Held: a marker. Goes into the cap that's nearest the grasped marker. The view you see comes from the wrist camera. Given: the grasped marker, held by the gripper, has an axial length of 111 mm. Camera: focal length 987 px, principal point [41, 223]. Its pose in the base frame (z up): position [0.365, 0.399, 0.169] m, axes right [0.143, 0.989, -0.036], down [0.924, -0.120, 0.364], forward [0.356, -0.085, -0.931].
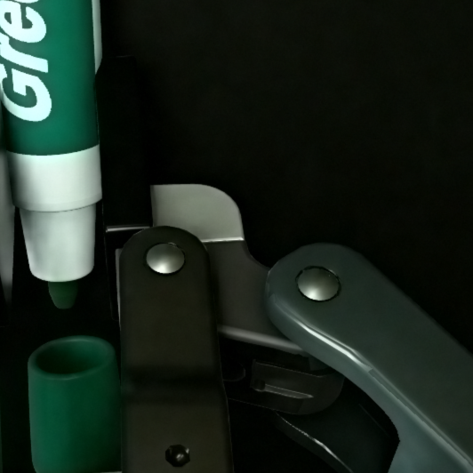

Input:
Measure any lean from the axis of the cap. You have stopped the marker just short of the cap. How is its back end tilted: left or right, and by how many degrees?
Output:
Right, 4°
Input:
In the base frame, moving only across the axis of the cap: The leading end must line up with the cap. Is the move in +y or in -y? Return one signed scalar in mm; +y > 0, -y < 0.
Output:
-0.5
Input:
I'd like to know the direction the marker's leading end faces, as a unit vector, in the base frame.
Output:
[1.00, -0.07, -0.01]
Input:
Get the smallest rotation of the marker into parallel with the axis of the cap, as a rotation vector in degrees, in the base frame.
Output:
[0, -1, 4]
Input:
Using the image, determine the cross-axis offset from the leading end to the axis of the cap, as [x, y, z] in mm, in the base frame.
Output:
[0.0, -0.5, -3.2]
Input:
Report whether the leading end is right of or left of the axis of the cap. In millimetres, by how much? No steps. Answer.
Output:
right, 0.2 mm
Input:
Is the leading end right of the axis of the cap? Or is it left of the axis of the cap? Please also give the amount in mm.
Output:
right, 0.2 mm
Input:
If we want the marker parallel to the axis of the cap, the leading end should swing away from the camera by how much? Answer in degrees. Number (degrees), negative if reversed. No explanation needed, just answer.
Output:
-1
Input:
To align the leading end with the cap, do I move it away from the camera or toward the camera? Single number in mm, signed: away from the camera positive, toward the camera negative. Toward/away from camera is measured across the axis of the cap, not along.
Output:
3.2
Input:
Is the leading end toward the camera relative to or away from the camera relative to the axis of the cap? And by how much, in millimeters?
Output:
toward, 3.2 mm
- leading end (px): [64, 305]
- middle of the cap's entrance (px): [71, 355]
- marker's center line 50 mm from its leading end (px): [43, 20]
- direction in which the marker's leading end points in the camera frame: [0.07, 0.93, 0.37]
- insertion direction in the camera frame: [0.14, 0.92, 0.35]
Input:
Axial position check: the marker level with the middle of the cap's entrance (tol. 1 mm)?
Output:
no
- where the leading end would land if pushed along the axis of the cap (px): [73, 364]
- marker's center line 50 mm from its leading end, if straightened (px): [22, 22]
